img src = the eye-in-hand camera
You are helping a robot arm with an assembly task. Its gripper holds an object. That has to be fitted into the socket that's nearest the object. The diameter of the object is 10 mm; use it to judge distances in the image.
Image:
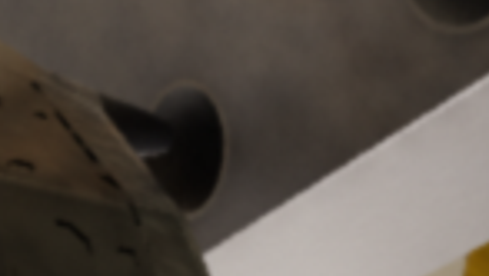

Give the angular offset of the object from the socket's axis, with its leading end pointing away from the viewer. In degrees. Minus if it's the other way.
-2
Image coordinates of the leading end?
[163, 135]
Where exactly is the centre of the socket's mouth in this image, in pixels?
[182, 149]
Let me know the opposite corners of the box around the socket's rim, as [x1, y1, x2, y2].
[144, 86, 224, 215]
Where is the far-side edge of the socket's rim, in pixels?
[144, 145]
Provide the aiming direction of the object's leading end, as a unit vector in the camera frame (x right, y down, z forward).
[0.84, 0.21, 0.50]
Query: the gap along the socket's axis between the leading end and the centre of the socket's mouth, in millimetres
5
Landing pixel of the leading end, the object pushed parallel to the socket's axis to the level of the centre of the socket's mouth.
[203, 139]
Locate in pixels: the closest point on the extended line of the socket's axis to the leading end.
[143, 145]
